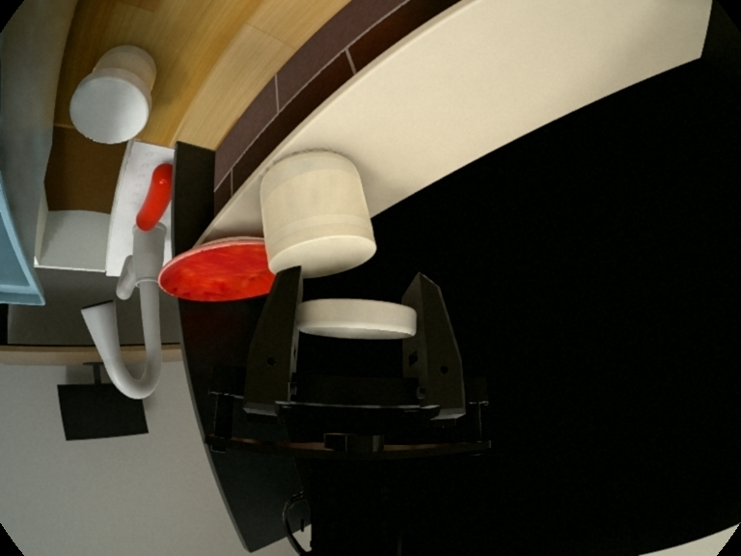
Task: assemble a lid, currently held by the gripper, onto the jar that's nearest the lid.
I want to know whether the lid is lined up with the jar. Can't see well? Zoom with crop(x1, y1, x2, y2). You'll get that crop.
crop(180, 130, 430, 380)
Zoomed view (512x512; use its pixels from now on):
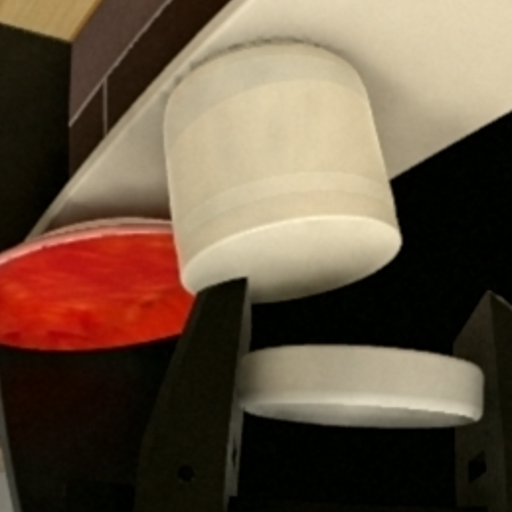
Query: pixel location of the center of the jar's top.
[292, 267]
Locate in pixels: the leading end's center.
[361, 370]
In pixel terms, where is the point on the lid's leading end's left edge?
[241, 363]
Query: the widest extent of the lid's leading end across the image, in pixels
243 px
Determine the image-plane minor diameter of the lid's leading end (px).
41 px
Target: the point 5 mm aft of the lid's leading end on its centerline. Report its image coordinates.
[359, 397]
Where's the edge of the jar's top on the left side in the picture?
[184, 290]
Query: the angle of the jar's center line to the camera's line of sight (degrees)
71°
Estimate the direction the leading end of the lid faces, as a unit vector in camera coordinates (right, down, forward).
[0.04, -0.96, 0.27]
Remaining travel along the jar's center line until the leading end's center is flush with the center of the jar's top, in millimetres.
18.5 mm
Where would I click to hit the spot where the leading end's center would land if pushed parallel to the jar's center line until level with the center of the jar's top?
[340, 277]
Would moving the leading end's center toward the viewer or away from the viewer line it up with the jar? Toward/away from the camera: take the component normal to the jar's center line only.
Toward
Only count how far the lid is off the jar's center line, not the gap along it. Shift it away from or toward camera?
Toward
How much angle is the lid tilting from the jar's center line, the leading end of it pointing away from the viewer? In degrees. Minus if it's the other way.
0
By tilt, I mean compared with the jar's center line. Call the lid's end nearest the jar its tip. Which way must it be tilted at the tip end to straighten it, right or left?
left
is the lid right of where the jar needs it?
yes
